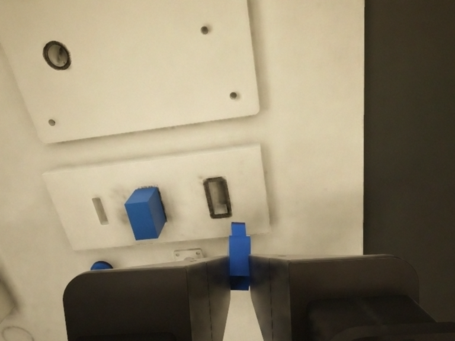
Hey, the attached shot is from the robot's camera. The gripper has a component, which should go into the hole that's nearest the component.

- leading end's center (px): (236, 236)
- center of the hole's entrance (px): (218, 198)
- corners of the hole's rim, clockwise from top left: (207, 182), (222, 180), (228, 213), (214, 215)
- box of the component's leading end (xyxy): [228, 221, 245, 249]
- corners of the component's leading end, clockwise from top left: (231, 221), (245, 222), (241, 249), (228, 248)
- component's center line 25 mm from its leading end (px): (239, 280)
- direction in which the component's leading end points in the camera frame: [-0.02, -0.57, 0.82]
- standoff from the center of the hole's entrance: 0.0170 m
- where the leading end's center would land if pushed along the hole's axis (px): (237, 217)
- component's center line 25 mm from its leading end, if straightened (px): (233, 271)
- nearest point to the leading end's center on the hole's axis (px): (214, 215)
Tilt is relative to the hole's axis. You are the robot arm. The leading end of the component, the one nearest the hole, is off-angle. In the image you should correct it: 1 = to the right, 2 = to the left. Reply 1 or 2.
1
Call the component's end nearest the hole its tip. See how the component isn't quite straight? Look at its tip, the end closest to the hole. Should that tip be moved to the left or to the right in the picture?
Right
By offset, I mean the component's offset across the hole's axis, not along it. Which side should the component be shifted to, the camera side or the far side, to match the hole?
The camera side, 9.7 mm.
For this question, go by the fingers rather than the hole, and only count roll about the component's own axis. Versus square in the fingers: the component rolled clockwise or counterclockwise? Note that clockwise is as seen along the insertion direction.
clockwise
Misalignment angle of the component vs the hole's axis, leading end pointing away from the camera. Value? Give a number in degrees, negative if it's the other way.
-10.8
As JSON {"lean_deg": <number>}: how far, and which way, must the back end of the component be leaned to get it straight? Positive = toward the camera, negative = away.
{"lean_deg": 10.8}
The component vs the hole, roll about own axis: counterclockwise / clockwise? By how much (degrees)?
clockwise, 13.7°
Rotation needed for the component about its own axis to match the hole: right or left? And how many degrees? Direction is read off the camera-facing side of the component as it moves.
left, 13.7°
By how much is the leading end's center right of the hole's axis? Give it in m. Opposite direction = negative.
0.0118
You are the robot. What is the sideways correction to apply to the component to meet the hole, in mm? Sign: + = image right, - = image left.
-11.8 mm
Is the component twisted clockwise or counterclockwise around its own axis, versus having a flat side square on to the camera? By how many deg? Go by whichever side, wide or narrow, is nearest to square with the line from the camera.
clockwise, 7.7°
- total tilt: 12.7°
